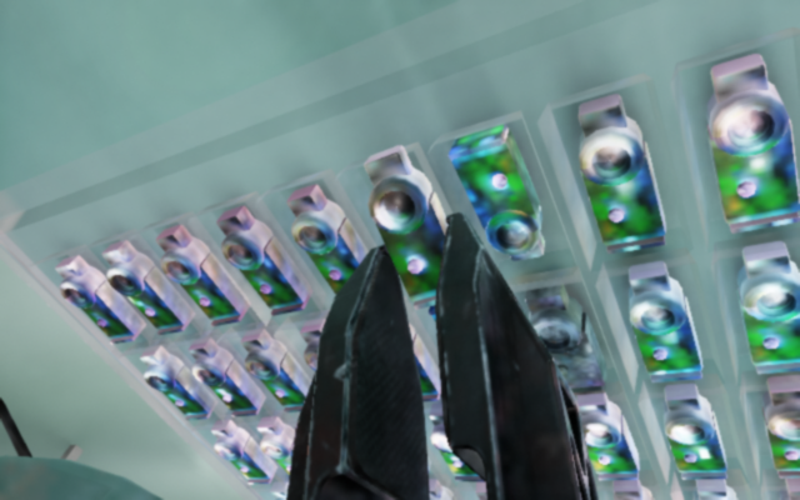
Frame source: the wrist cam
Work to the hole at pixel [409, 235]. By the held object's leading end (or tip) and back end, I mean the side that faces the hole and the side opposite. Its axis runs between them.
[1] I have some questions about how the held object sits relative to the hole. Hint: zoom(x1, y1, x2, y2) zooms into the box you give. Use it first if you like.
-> zoom(240, 0, 660, 420)
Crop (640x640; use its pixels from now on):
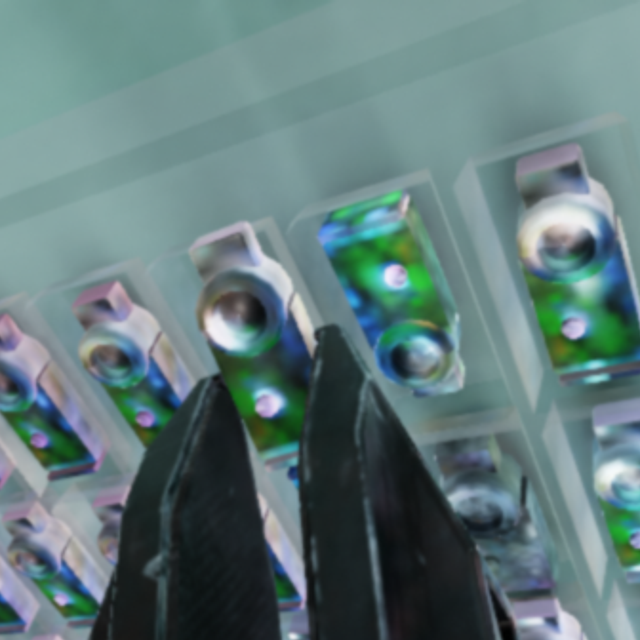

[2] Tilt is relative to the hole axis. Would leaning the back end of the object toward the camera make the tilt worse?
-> Yes

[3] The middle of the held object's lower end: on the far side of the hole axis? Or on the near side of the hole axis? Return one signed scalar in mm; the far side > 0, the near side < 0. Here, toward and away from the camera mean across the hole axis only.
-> -12.2

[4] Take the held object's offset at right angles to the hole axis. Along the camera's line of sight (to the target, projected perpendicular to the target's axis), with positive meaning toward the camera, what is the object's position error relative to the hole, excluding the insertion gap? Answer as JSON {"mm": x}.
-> {"mm": 12.2}

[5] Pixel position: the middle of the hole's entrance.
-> (258, 358)

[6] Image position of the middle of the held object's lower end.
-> (268, 335)

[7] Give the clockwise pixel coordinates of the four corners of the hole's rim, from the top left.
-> (138, 267), (265, 230), (369, 442), (252, 462)

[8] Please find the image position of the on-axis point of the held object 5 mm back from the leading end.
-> (263, 349)

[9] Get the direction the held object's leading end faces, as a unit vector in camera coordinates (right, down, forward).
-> [0.17, -0.42, 0.89]

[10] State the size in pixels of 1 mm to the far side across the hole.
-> 4.9

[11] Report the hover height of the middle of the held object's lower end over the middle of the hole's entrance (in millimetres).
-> 8.9 mm

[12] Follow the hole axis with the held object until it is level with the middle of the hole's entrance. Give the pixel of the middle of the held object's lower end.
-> (282, 300)
